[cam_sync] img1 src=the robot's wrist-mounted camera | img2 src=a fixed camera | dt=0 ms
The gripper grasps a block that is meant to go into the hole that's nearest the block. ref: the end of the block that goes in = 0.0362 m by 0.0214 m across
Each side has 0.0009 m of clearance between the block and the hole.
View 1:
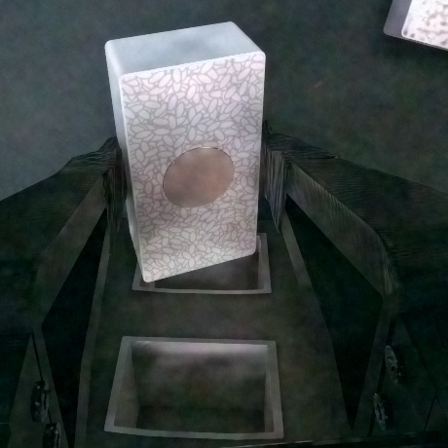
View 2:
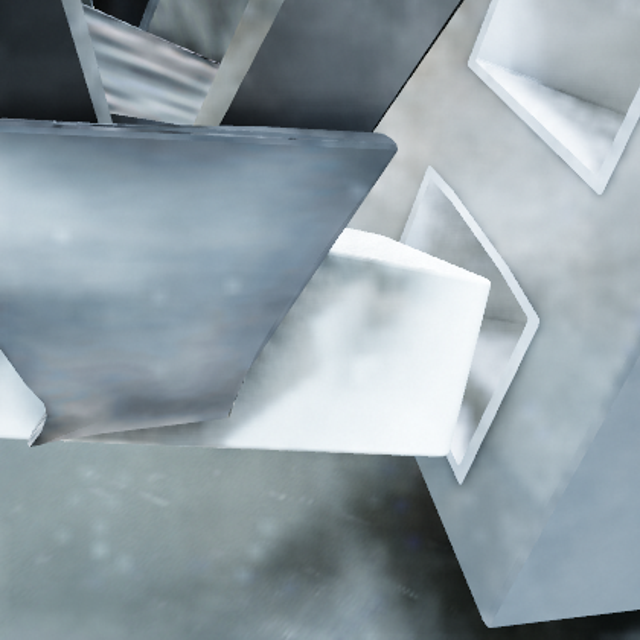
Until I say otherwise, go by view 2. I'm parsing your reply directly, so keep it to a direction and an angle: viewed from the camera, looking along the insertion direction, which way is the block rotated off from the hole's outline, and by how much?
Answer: counterclockwise 21°
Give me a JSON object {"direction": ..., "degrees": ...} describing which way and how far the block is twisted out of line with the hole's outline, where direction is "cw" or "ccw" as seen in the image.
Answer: {"direction": "ccw", "degrees": 21}
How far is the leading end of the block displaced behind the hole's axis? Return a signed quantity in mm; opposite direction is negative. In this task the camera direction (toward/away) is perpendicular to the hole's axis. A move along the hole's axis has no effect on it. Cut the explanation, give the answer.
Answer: -1.8
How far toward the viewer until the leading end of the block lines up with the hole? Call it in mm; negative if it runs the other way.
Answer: -1.8
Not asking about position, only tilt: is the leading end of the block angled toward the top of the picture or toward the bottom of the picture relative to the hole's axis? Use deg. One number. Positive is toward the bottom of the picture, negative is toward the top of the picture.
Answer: 1
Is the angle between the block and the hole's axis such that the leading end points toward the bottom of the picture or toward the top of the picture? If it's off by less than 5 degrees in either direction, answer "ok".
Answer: ok
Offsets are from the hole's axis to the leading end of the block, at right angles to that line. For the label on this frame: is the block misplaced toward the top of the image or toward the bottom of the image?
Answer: Bottom
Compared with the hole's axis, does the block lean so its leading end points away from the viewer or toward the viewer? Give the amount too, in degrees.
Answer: Away, 1 degree
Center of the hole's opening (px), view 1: (202, 260)
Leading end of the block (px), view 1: (191, 244)
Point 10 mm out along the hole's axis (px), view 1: (201, 237)
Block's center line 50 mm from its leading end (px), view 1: (184, 113)
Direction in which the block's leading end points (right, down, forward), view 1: [0.03, 0.85, 0.53]
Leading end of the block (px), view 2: (415, 332)
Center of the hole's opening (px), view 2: (444, 307)
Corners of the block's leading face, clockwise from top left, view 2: (384, 235), (499, 282), (455, 458), (353, 370)
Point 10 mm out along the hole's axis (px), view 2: (374, 297)
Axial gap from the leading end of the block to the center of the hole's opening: 4.5 mm
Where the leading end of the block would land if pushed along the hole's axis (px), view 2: (446, 336)
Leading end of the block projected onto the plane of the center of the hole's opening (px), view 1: (192, 254)
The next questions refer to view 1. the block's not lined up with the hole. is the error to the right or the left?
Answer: to the left
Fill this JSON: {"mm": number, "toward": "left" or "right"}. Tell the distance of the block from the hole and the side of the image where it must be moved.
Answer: {"mm": 3.3, "toward": "right"}
